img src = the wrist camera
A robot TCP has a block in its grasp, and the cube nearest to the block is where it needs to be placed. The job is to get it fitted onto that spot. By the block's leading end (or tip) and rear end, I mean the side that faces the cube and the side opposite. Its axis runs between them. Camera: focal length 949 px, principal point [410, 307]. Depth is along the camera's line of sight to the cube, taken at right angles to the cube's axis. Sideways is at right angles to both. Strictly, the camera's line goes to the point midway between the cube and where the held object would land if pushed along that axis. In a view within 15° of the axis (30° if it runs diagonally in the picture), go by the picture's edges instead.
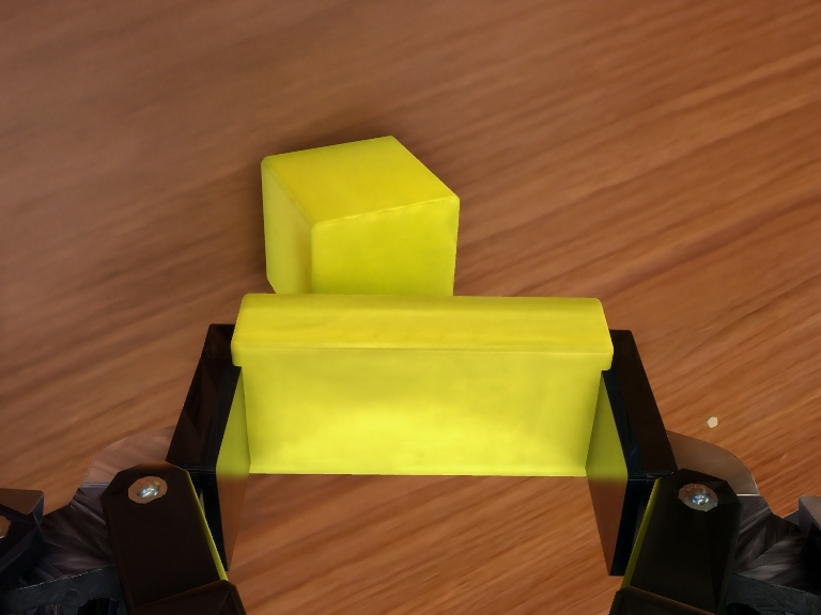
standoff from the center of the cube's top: 14.0 mm
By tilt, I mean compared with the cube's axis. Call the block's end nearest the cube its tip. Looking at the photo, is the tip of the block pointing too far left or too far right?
It's pointing too far right.
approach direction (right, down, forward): [-0.42, -0.51, 0.75]
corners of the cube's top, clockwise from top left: [306, 223], [461, 193], [454, 326], [313, 362]
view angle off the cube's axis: 39 degrees
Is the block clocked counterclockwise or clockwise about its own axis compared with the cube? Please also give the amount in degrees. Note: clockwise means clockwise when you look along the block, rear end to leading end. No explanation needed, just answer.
0 degrees
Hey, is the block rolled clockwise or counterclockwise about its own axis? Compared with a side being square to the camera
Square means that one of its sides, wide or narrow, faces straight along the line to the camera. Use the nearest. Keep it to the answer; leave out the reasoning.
clockwise
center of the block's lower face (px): [420, 359]
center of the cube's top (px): [386, 279]
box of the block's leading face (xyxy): [242, 290, 601, 422]
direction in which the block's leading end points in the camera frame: [0.00, -0.58, 0.82]
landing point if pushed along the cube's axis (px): [388, 319]
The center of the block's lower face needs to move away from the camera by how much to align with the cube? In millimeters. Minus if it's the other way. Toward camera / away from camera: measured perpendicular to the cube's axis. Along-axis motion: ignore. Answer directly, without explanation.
-7.8
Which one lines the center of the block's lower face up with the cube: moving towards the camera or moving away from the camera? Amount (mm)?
7.8 mm towards
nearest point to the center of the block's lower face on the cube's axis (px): [419, 318]
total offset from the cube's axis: 8.9 mm
